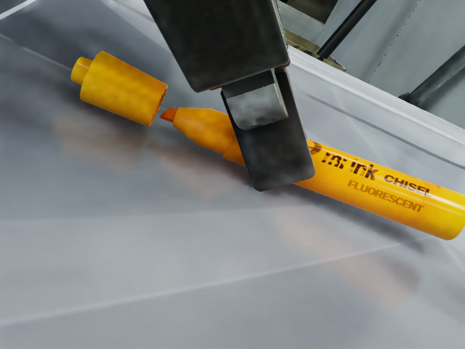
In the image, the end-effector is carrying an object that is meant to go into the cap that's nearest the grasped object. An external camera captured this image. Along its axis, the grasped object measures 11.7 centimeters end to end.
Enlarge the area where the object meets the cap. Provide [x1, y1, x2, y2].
[120, 20, 260, 160]
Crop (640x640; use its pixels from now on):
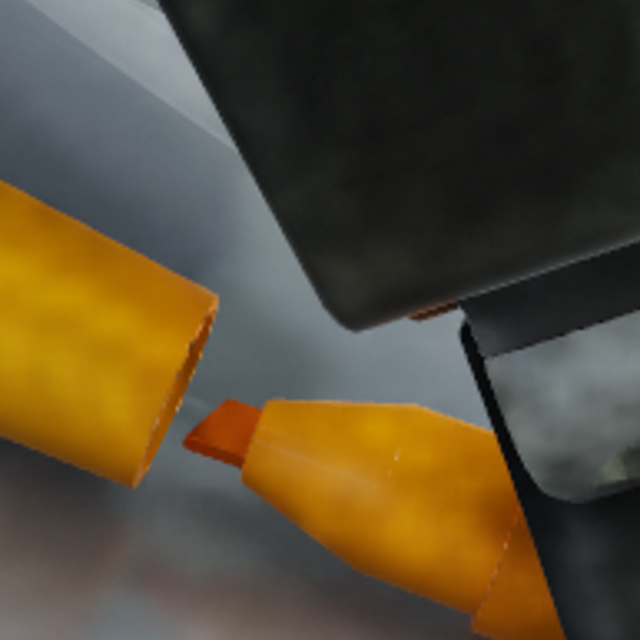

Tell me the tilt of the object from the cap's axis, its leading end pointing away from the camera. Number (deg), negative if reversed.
2

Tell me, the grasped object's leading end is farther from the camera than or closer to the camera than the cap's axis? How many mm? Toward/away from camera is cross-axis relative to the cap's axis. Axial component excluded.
Hard to tell from this view: somewhere between 2 mm closer and 13 mm farther. A closer look or another angle would help.

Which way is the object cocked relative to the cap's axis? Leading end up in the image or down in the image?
down

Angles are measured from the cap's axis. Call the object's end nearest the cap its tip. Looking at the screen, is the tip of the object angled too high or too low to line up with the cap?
Too low

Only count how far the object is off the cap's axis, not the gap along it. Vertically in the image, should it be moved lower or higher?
Higher
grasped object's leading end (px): (190, 424)
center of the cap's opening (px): (177, 393)
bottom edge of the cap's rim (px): (140, 476)
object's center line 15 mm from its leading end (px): (371, 489)
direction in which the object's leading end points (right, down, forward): [-0.94, -0.33, -0.08]
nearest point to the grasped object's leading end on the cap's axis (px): (196, 402)
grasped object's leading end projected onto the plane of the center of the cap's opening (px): (172, 415)
